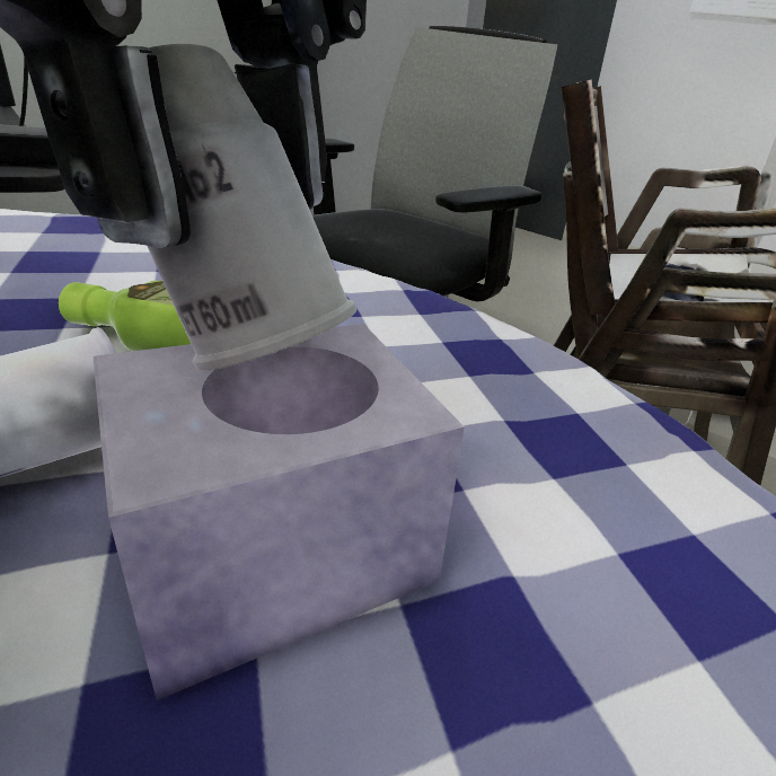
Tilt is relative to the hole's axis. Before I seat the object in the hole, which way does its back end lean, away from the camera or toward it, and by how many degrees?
Away from the camera, by 17 degrees.
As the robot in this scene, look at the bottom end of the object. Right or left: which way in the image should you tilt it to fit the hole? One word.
left
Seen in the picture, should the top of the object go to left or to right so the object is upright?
right
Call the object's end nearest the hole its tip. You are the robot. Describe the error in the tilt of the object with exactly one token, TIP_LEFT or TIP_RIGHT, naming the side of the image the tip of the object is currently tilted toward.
TIP_RIGHT
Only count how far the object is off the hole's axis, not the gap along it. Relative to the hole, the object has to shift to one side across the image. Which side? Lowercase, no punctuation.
right
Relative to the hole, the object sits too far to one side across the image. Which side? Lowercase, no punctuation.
left
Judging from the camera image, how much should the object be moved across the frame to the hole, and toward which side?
3.5 mm toward the right
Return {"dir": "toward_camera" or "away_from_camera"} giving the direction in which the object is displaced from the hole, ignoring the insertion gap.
{"dir": "away_from_camera"}
